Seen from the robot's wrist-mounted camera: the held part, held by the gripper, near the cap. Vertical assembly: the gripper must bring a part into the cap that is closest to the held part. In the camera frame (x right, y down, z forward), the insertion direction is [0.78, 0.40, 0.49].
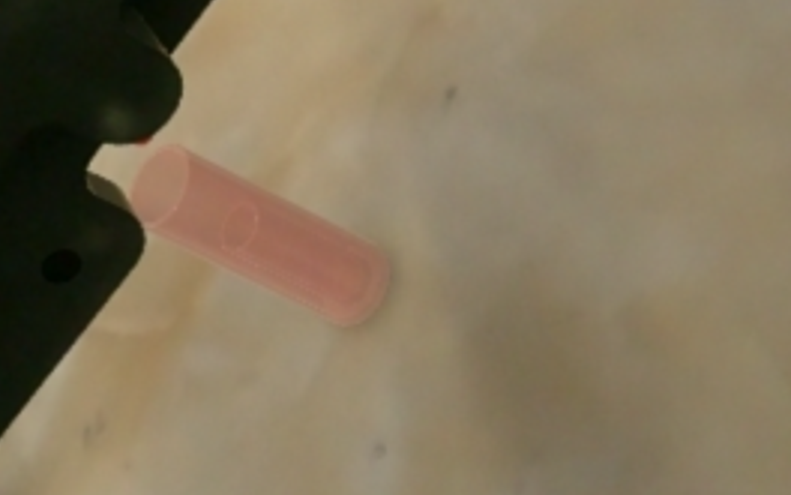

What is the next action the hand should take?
Move the part 5.2 mm toward the bottom of the picture. Then guide it straight in.
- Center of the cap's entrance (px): (157, 185)
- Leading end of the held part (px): (150, 139)
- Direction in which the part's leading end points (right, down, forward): [0.78, 0.39, 0.49]
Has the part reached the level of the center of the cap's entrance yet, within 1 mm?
No
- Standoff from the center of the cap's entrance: 5.5 mm
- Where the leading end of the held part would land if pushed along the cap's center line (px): (180, 155)
